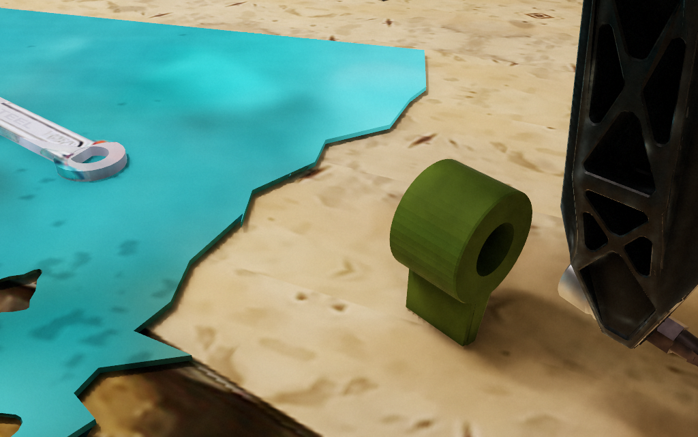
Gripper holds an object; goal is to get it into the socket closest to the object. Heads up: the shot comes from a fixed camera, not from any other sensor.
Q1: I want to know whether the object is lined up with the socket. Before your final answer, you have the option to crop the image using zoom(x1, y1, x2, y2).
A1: zoom(368, 107, 698, 437)
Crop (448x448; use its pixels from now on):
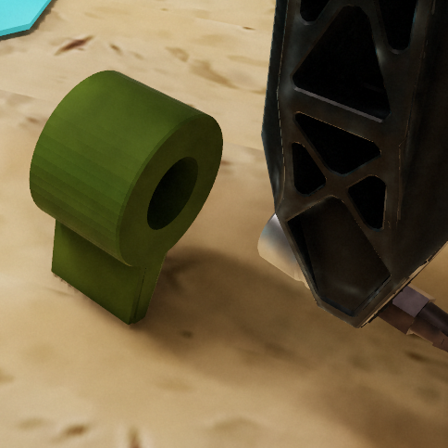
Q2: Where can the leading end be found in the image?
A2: (278, 226)
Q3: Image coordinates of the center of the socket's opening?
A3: (173, 193)
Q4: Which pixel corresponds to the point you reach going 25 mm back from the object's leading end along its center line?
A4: (418, 314)
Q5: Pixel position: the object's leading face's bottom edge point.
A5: (258, 255)
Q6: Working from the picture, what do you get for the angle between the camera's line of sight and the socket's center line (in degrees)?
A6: 66.1°
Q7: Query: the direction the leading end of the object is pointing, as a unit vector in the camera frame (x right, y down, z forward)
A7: [-0.62, -0.48, 0.62]
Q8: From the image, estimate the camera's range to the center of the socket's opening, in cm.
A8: 16.4 cm
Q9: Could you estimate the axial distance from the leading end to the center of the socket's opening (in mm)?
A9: 20.8 mm
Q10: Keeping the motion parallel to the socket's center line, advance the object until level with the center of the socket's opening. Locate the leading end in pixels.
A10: (177, 171)
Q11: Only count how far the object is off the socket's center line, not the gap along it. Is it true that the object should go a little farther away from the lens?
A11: Yes
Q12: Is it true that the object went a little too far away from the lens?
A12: No
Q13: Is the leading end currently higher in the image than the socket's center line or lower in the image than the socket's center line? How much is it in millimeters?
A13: higher, 3.9 mm
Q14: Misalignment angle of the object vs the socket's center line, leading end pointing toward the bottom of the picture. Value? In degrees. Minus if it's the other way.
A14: -4.1
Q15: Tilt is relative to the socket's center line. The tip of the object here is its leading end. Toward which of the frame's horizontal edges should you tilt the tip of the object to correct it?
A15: Toward the bottom edge
